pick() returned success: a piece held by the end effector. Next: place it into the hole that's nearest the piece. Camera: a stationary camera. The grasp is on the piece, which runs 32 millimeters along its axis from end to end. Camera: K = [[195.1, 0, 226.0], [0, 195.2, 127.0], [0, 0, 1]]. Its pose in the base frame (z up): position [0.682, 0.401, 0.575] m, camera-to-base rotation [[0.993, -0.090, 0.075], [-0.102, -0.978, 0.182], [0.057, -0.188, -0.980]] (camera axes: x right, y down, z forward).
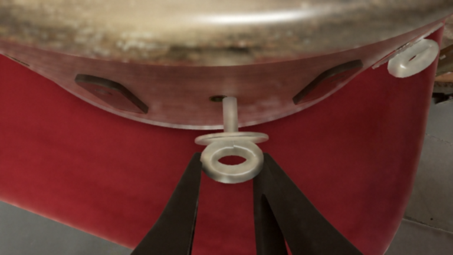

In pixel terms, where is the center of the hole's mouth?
(218, 99)
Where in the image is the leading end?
(229, 99)
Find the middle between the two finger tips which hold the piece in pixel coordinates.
(229, 161)
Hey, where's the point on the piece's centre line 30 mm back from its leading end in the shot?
(233, 178)
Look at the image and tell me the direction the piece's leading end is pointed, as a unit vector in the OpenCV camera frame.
[-0.04, -0.98, 0.19]
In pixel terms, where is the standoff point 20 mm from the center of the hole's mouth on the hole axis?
(220, 148)
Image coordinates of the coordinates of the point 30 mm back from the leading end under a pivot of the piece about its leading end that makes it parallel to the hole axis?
(234, 178)
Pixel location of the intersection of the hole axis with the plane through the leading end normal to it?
(218, 102)
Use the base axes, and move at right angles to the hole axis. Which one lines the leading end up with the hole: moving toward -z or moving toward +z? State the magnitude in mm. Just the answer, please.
-z, 3.5 mm
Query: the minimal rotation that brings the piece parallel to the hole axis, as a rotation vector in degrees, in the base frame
[1, 0, 1]
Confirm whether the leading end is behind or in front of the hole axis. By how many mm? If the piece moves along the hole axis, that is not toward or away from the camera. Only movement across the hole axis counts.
In front, 3.2 mm
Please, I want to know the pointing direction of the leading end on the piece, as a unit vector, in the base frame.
[0.06, 1.00, -0.01]
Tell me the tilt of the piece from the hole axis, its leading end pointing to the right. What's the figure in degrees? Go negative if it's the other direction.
+1
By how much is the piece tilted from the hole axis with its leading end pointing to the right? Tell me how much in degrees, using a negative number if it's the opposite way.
+1
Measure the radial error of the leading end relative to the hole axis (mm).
5.5 mm
